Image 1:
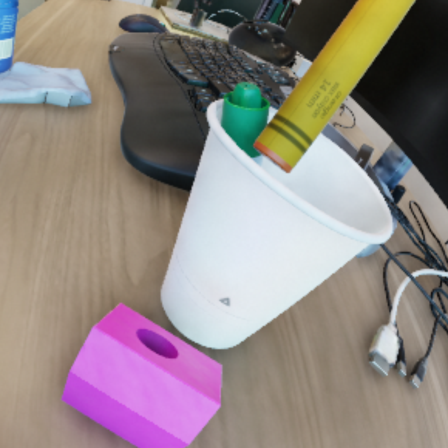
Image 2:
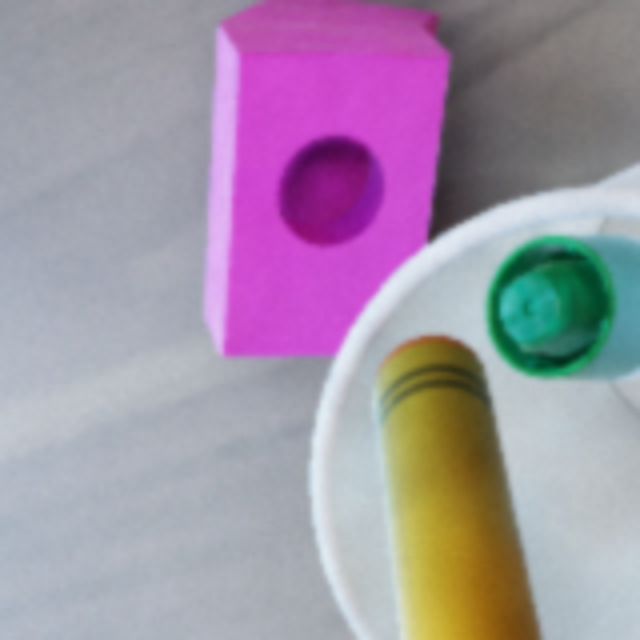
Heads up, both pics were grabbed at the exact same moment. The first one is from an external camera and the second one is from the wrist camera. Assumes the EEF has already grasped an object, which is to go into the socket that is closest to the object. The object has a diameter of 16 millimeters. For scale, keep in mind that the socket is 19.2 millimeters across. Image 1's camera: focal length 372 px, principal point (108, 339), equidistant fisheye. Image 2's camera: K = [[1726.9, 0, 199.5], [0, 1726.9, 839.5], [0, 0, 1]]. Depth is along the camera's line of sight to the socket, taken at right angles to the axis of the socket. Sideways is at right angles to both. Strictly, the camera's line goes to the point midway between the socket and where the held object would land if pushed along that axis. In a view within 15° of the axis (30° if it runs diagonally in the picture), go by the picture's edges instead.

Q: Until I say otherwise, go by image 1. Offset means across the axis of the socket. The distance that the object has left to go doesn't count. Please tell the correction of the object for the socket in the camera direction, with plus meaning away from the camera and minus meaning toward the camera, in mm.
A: +3.0 mm
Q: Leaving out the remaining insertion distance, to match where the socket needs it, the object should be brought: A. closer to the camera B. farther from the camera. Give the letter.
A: B
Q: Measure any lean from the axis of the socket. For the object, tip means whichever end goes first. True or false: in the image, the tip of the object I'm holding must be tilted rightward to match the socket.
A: True
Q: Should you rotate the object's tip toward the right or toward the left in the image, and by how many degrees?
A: Toward the right, 6.8°
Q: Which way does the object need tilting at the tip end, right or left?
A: Right
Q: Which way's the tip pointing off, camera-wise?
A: Away from the camera.
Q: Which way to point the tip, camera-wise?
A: Toward the camera.
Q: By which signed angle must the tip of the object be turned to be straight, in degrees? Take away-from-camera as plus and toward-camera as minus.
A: -8.7°
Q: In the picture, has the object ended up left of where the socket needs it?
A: No
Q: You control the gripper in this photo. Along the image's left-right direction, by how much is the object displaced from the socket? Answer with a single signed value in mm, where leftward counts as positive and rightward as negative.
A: -1.0 mm
